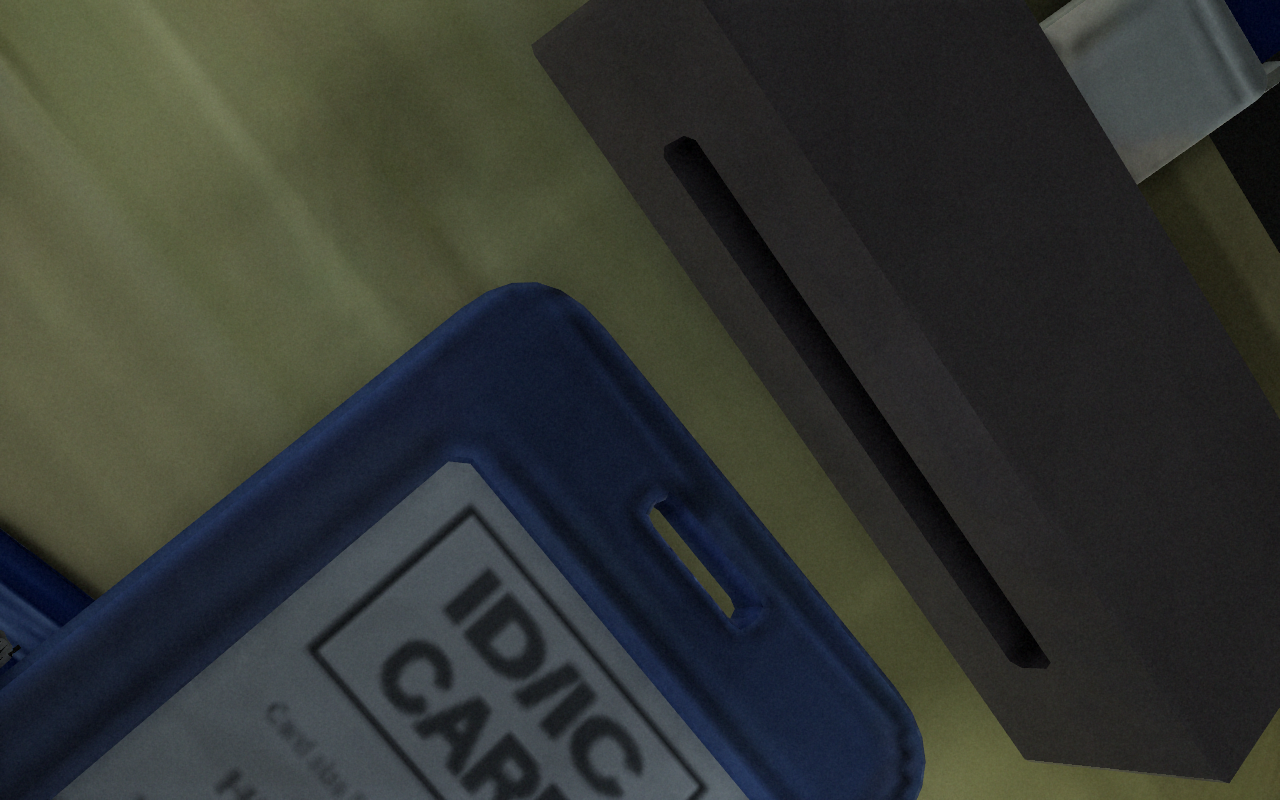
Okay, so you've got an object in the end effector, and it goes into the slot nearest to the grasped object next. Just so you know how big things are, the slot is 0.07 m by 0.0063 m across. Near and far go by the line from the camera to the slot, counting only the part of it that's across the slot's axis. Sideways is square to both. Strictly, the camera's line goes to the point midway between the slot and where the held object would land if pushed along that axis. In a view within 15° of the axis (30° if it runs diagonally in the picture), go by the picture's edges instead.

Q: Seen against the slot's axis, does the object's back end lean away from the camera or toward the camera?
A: away
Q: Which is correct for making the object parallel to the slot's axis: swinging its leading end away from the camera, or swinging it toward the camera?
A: away
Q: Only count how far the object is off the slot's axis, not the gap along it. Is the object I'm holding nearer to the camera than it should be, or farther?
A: It's farther than it should be.
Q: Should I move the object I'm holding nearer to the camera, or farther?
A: I should move it nearer.
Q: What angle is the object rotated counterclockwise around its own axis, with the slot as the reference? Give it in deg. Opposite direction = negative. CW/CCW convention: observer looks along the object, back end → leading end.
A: +7
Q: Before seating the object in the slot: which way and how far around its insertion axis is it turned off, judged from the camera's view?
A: counterclockwise 7°
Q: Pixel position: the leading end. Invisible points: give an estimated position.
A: [746, 512]
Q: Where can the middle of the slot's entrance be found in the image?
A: [862, 416]
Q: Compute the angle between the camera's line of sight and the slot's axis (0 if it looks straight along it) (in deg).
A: 57
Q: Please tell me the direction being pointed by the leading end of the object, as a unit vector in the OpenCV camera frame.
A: [0.68, -0.61, 0.40]
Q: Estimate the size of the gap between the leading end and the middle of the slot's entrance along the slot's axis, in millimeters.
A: 15.7
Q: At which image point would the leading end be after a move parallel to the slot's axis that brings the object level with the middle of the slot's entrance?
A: [836, 420]
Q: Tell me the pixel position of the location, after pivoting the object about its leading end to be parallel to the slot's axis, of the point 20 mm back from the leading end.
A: [617, 642]
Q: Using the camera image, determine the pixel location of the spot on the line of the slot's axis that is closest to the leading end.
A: [770, 510]
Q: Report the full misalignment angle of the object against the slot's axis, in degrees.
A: 4
